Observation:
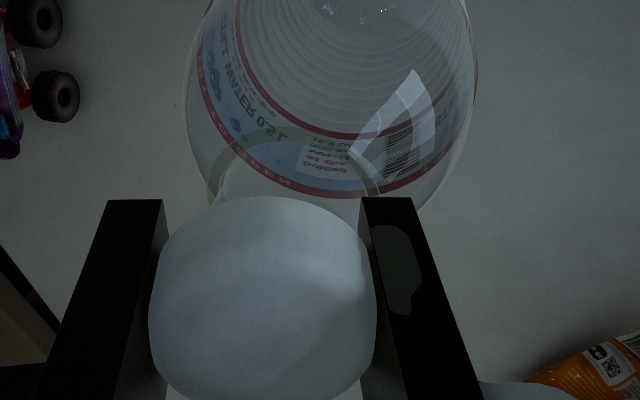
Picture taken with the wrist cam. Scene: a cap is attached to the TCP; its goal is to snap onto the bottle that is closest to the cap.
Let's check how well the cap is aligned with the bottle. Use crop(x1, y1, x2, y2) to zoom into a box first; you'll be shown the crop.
crop(110, 50, 460, 400)
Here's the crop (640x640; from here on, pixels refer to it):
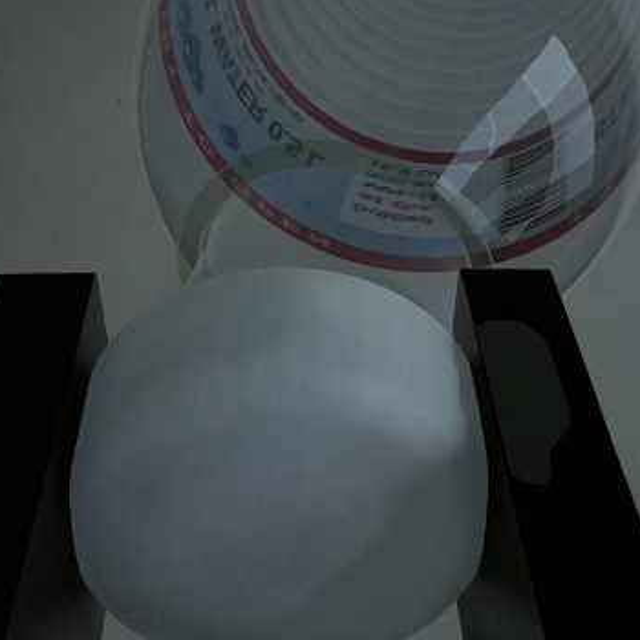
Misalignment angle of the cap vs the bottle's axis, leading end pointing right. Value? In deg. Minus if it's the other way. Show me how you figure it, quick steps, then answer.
Leading end at [285, 424]
10 mm back along its center line: [284, 531]
If it were straight, that would be at [249, 532]
The difference has a component of 32.5 px right
At about 15.48 px/mm, that's 32.5 / 15.48 = 2.1 mm
Its back end leans asin(2.1 / 10) = 12° that way, so its leading end points left
=> -12
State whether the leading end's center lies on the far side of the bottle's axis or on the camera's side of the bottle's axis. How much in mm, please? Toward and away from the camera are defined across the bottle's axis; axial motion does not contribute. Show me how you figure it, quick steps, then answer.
Leading end at [285, 424], bottle at [308, 365]
Gap along the axis ≈ 6.2 mm
Pushed straight on, it lands at [304, 368]
Its miss has a component of 4.2 px away from the camera
Scale that way ≈ 9.4 px/mm
Offset = 4.2 / 9.4 = 0.4 mm
=> far side, 0.4 mm
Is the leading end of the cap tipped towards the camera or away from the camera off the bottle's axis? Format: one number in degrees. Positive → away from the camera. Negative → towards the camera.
5
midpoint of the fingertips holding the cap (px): [285, 385]
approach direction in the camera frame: [0.15, -0.58, 0.80]
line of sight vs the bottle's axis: 43 deg
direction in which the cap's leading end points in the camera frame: [-0.07, -0.57, 0.82]
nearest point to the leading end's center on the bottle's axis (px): [289, 420]
